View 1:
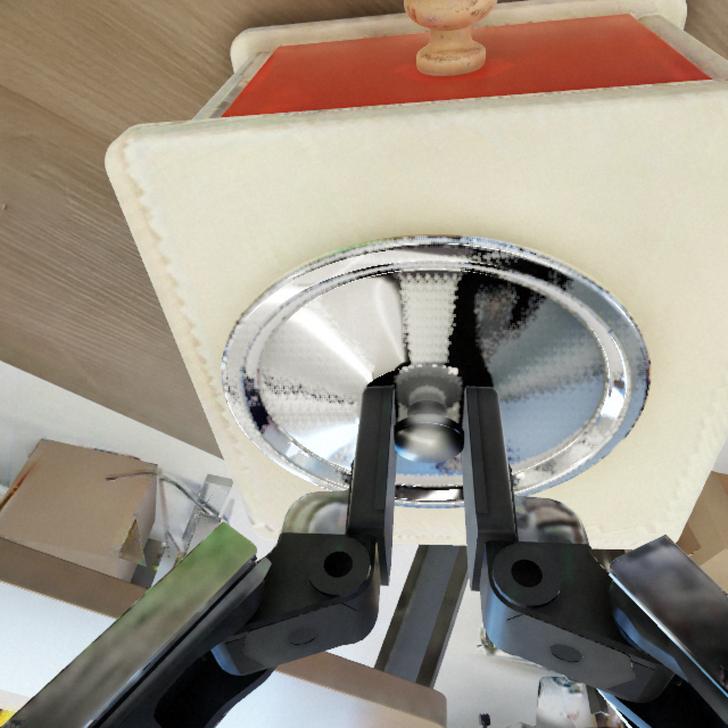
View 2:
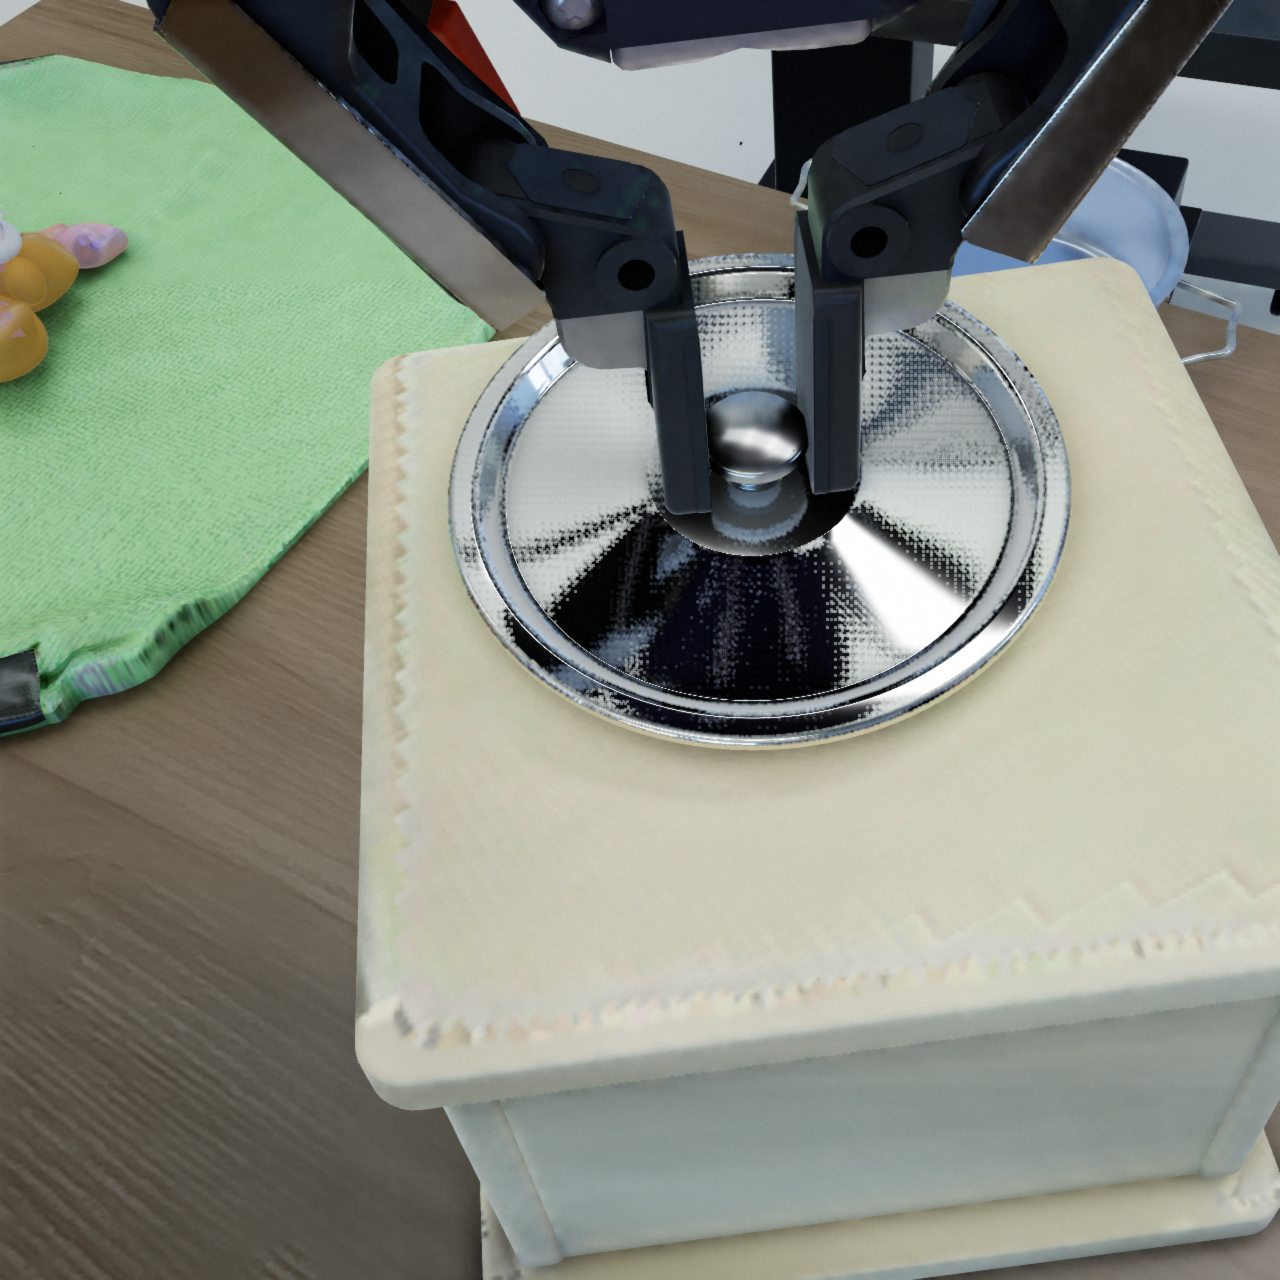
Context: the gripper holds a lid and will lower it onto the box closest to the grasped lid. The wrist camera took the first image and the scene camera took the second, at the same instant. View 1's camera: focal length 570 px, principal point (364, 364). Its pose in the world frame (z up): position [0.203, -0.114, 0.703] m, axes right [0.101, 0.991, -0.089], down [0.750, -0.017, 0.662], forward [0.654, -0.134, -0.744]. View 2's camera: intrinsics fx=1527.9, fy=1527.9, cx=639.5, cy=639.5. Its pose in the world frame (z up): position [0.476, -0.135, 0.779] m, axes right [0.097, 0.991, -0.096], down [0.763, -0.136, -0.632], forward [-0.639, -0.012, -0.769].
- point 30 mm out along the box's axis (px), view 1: (459, 488)
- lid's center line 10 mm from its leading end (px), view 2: (753, 445)
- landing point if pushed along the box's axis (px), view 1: (427, 363)
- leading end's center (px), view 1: (427, 398)
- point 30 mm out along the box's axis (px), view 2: (811, 456)
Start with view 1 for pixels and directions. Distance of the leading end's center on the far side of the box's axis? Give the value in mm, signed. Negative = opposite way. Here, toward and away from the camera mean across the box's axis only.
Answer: -12.8
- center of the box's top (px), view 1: (456, 398)
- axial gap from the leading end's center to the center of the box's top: 12.9 mm
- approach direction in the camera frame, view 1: [0.09, -0.66, 0.74]
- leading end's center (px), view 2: (754, 485)
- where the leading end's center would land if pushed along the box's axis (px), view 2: (757, 540)
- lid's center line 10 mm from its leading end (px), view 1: (427, 432)
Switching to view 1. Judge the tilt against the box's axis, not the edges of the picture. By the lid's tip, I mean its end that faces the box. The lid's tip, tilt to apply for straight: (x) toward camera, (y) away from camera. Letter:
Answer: y
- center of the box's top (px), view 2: (813, 590)
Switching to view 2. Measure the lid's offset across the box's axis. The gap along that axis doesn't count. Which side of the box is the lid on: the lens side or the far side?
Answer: the far side
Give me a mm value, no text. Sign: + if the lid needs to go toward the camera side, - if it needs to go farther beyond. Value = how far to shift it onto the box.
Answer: 11.7
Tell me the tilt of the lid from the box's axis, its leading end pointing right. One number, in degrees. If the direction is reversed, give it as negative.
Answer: -1
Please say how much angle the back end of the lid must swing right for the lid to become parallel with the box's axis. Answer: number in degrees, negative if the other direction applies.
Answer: -1
